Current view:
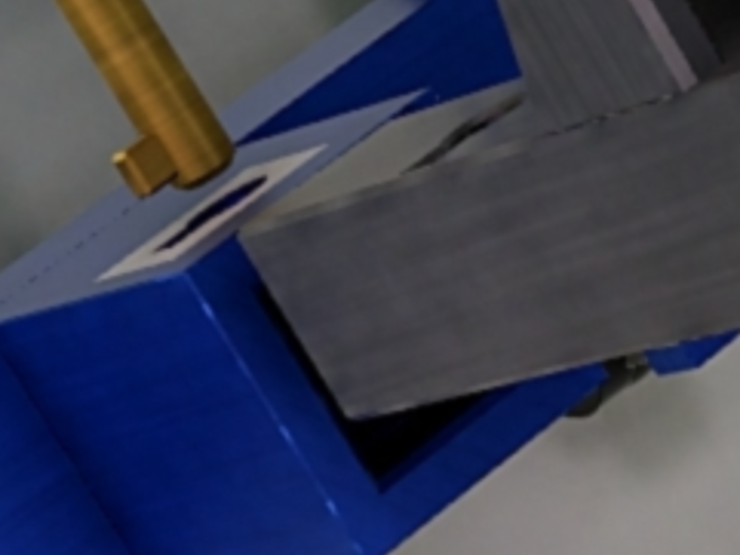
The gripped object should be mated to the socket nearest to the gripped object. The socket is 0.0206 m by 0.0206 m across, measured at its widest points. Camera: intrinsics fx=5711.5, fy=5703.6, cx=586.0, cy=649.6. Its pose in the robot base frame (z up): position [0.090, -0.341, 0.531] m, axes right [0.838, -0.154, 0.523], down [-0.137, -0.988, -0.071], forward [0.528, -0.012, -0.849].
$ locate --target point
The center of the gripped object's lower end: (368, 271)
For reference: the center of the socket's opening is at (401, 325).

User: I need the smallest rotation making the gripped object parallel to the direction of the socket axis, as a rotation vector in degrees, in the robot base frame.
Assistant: [1, 0, 0]

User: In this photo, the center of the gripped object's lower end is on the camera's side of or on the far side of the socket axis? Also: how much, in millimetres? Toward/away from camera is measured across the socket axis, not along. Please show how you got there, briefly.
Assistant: Leading end at (368, 271), socket at (401, 325)
Gap along the axis ≈ 11.1 mm
Pushed straight in, it lands at (308, 287)
Its miss has a component of 81.4 px towards the camera
Scale that way ≈ 9.56 px/mm
Offset = 81.4 / 9.56 = 8.5 mm
Answer: Camera's side, 8.5 mm

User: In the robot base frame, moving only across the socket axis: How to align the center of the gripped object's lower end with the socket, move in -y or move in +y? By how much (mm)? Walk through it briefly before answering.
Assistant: Move down in the image ≈ 5.4 mm, along [0.11, -0.99, 0.00]
Move away from the camera ≈ 8.5 mm, along [0.99, 0.11, 0.00]
y: 5.4 × -0.99 + 8.5 × 0.11 = -4.4 mm
Answer: -y, 4.4 mm

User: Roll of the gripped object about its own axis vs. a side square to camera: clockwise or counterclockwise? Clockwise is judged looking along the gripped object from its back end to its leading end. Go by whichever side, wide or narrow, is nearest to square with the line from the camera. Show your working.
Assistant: Across its leading end, its midline runs from (310, 175) to (426, 367)
Square to the camera, that would run from (337, 162) to (400, 380)
So it's rolled about 17° counterclockwise
Answer: Counterclockwise

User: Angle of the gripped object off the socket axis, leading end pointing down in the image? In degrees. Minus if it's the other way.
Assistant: 1

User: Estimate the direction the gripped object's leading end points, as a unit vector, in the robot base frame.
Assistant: [-0.01, -0.01, -1.00]

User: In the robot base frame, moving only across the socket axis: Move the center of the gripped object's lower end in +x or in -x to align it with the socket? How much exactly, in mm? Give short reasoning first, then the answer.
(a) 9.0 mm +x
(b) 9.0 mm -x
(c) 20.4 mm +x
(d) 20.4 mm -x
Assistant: Move down in the image ≈ 5.4 mm, along [0.11, -0.99, 0.00]
Move away from the camera ≈ 8.5 mm, along [0.99, 0.11, 0.00]
x: 5.4 × 0.11 + 8.5 × 0.99 = 9.0 mm
Answer: a

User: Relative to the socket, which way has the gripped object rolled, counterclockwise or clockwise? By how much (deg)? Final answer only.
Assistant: Clockwise, 1°
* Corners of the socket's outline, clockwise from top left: (256, 289), (422, 165), (542, 360), (380, 487)
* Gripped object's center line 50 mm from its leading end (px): (674, 183)
